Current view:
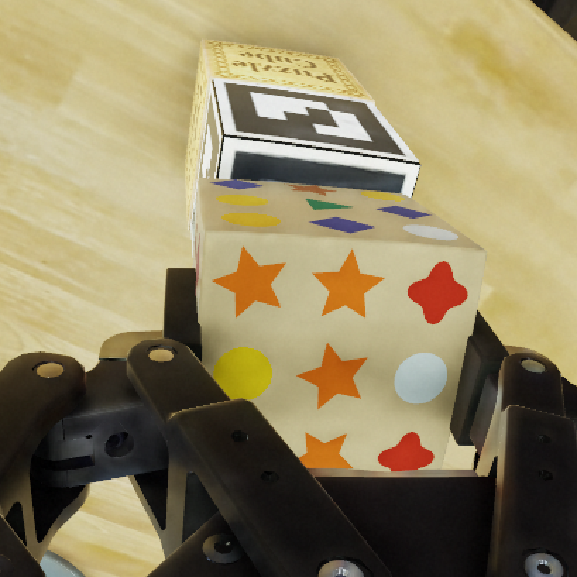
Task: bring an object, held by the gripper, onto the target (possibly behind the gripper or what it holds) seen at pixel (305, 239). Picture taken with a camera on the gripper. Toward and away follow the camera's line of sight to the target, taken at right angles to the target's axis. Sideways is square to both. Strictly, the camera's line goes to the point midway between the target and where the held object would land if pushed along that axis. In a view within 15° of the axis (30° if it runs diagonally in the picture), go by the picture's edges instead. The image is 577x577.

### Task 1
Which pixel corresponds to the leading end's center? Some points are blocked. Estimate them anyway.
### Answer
(295, 286)

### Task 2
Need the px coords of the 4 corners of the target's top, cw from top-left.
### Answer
(221, 134), (423, 163), (373, 329), (194, 312)

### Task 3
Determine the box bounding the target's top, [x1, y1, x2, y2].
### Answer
[194, 134, 423, 329]

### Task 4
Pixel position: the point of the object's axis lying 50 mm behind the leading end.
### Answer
(328, 362)

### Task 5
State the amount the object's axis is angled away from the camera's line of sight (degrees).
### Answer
20 degrees

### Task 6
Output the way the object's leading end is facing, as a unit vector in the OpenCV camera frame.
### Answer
[0.03, -0.38, 0.93]

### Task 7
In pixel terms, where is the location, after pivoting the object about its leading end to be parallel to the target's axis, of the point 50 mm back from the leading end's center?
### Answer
(326, 410)

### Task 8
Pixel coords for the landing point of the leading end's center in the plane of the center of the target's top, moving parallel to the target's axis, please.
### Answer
(289, 266)

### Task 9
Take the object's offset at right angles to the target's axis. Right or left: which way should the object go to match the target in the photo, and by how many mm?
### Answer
Right, 6.6 mm

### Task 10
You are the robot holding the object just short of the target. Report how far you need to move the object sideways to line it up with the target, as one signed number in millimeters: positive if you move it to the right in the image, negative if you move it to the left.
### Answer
+6.6 mm

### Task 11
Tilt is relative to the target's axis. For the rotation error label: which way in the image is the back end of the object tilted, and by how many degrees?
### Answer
Right, 4°

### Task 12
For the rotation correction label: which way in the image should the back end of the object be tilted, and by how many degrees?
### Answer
Left, 4°

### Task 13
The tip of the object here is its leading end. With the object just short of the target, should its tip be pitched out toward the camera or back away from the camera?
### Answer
Out toward the camera

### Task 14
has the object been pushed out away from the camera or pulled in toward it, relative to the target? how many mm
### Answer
pushed out away from the camera, 6.8 mm

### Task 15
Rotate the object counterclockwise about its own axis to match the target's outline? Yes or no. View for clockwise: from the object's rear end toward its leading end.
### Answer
no

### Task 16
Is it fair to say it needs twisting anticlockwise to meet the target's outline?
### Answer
No
